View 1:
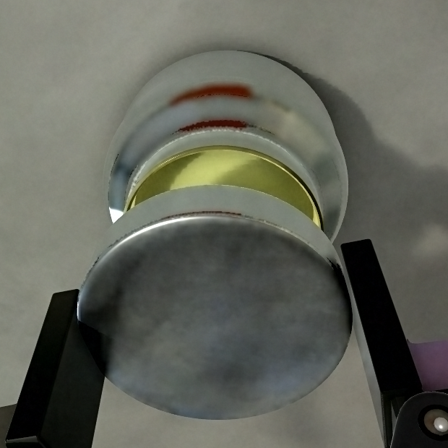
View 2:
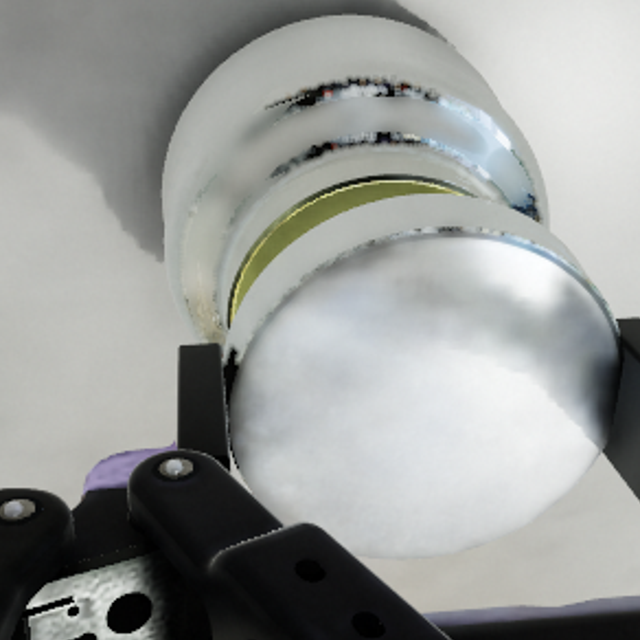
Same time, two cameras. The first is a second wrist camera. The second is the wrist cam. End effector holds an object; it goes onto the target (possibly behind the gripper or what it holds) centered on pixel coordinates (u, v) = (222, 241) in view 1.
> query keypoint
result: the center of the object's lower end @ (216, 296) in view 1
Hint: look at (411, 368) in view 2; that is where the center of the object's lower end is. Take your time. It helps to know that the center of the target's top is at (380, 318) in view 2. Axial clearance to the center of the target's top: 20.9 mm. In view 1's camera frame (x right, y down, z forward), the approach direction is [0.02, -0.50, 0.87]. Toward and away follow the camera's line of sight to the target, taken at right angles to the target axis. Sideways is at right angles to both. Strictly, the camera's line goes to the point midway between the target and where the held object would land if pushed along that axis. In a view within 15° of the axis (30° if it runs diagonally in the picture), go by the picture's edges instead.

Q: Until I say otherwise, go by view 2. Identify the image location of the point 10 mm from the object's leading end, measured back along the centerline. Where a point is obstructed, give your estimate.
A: (423, 403)
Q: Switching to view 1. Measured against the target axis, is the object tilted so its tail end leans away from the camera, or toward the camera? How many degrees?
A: Away, 1.1°
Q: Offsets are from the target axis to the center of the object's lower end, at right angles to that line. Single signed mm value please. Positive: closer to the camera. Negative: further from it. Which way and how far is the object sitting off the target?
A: -3.2
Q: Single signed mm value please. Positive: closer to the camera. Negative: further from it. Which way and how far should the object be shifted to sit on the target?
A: 3.2
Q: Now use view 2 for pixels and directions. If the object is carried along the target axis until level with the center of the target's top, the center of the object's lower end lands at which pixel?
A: (388, 305)
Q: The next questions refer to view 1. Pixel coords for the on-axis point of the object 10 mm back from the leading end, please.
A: (214, 324)
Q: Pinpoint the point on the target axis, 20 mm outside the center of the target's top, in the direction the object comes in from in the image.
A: (219, 284)
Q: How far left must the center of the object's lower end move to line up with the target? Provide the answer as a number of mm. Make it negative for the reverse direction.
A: -0.5
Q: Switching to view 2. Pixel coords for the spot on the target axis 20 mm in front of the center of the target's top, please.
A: (400, 380)
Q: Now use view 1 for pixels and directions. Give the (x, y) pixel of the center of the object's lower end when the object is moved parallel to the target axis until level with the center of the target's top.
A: (219, 250)
